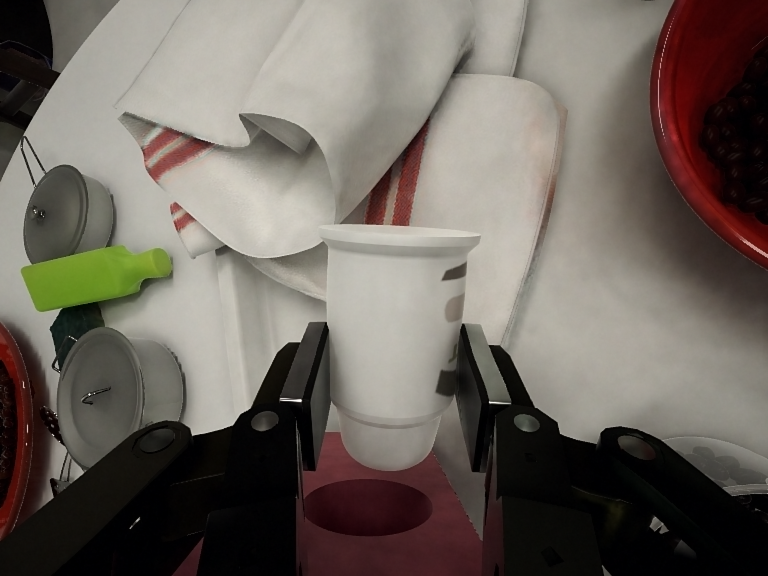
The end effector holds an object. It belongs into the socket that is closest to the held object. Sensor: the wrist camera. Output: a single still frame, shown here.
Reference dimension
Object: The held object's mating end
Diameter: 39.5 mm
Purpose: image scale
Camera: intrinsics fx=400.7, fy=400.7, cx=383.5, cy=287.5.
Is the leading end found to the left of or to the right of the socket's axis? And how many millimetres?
5.8 mm right

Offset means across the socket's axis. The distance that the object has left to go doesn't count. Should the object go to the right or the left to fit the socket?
It should go to the left.

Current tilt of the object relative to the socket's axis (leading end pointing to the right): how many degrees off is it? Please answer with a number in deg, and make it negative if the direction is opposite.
-1

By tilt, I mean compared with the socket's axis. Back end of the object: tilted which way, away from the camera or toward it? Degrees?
Toward the camera, 18°

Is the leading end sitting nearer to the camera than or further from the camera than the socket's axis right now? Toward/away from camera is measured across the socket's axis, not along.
Nearer

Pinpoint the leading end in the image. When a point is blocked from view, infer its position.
[386, 450]

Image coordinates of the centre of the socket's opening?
[367, 503]

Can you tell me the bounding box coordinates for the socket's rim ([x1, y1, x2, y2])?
[302, 478, 432, 536]

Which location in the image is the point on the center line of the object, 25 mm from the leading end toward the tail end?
[390, 378]

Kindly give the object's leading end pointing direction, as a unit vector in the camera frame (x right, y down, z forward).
[-0.05, 0.98, 0.20]

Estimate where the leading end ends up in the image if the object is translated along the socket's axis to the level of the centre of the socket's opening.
[385, 508]

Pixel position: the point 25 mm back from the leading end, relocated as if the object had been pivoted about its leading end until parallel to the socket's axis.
[388, 372]
